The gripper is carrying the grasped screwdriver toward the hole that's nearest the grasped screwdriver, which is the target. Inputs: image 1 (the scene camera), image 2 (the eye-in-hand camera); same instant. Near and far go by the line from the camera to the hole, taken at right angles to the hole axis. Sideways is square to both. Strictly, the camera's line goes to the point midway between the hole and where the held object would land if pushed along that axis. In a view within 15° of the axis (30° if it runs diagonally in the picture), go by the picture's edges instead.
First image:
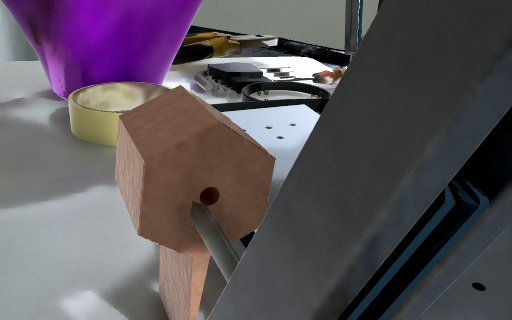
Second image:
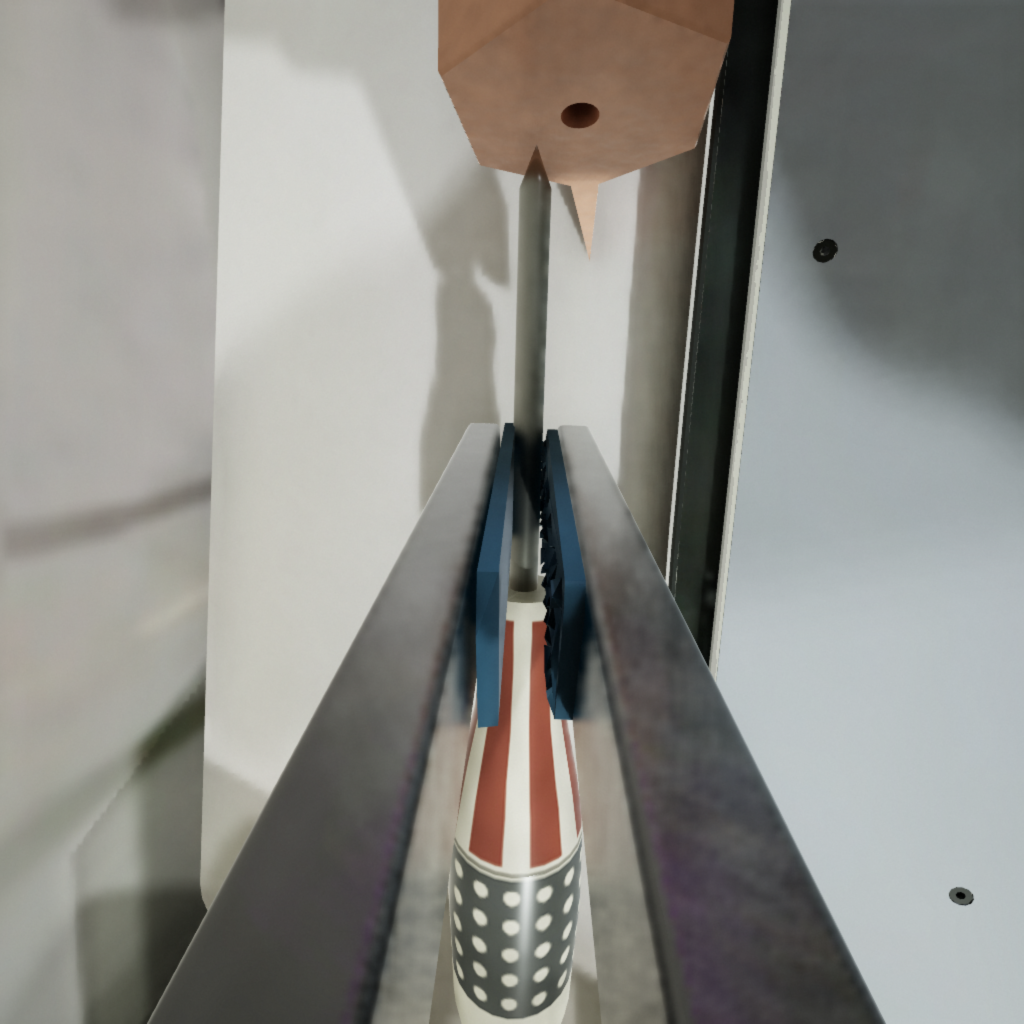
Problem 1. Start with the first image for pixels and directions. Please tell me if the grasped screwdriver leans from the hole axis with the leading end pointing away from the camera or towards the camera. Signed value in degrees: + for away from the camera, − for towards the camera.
-1

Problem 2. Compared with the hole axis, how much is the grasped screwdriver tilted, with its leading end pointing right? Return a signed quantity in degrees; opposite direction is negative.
1

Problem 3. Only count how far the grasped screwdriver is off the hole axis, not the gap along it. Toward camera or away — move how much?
5.1 mm away from the camera.
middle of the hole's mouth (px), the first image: [209, 196]
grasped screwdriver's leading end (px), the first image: [192, 201]
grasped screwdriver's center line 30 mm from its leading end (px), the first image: [229, 262]
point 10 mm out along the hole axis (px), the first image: [221, 212]
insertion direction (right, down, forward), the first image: [-0.41, -0.39, 0.83]
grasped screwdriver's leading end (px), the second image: [536, 144]
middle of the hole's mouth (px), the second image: [580, 116]
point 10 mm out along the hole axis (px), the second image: [577, 181]
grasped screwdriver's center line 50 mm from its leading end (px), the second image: [526, 441]
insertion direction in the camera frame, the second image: [0.03, -0.99, -0.15]
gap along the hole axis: 4.3 mm
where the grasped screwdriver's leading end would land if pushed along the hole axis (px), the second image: [537, 115]
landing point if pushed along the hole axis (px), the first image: [187, 194]
